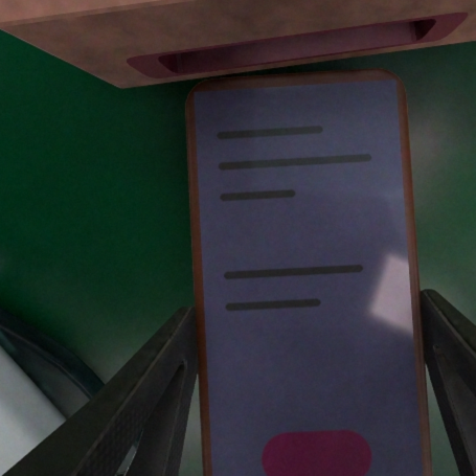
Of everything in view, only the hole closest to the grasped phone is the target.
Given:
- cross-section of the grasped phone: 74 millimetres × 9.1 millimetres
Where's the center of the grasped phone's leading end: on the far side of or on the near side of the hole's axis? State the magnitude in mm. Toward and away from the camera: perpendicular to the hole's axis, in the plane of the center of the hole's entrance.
14.0 mm to the far side

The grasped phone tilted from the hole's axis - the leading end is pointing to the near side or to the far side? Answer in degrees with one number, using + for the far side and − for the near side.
+1
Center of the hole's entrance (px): (296, 48)
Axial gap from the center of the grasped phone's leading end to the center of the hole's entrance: 2.9 mm
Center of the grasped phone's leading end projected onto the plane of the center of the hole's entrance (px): (292, 67)
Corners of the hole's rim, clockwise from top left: (152, 56), (441, 17), (420, 41), (174, 74)

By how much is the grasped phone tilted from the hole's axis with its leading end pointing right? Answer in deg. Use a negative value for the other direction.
+4

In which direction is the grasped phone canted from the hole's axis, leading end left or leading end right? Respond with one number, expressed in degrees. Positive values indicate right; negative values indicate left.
+4
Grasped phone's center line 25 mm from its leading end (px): (298, 148)
